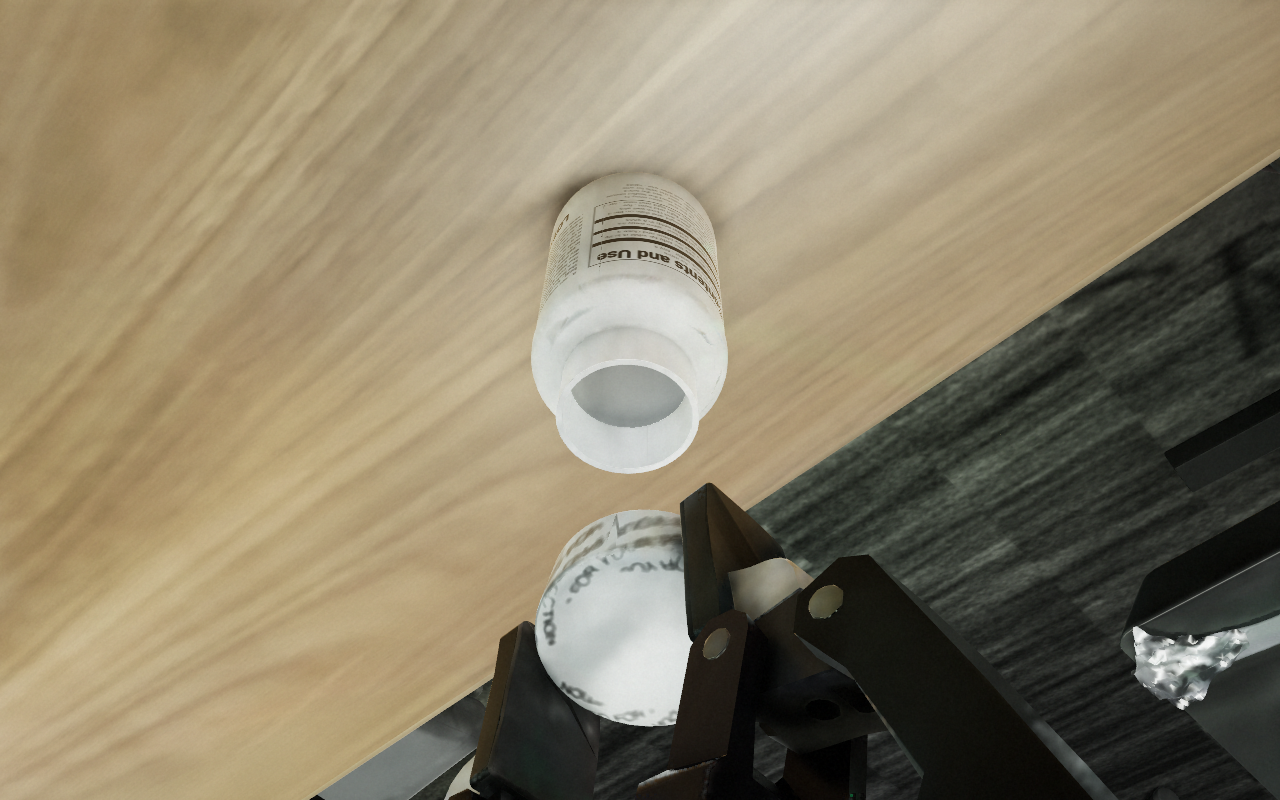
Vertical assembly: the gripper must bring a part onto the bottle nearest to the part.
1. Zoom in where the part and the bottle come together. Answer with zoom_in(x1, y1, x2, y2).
zoom_in(380, 190, 940, 750)
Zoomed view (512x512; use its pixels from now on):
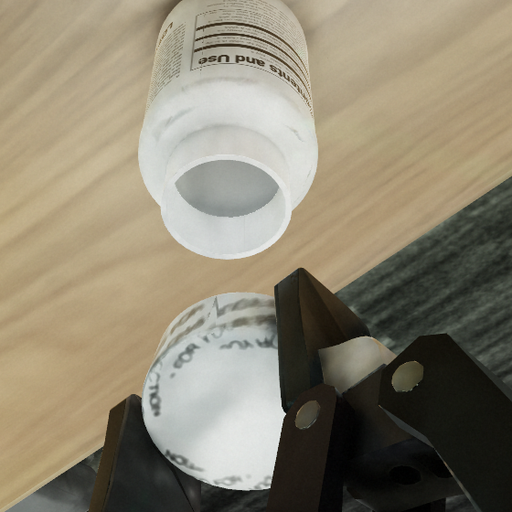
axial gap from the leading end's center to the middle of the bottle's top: 36.0 mm
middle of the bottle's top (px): (226, 209)
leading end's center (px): (248, 367)
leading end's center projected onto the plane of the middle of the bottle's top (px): (248, 258)

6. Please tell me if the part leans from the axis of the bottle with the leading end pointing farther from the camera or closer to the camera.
farther

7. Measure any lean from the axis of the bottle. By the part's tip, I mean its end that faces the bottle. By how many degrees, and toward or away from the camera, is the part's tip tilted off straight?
12 degrees, away from the camera.

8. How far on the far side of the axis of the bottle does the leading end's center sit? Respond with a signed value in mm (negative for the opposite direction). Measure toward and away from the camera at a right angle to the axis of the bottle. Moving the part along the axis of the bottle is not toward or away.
15.1

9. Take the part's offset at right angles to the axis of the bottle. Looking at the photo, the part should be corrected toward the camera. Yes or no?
Yes
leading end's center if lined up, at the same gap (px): (222, 315)

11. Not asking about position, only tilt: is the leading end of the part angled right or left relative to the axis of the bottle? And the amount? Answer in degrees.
6° right
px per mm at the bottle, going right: 4.2
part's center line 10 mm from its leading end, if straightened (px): (248, 403)
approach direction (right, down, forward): [0.01, -0.59, 0.81]
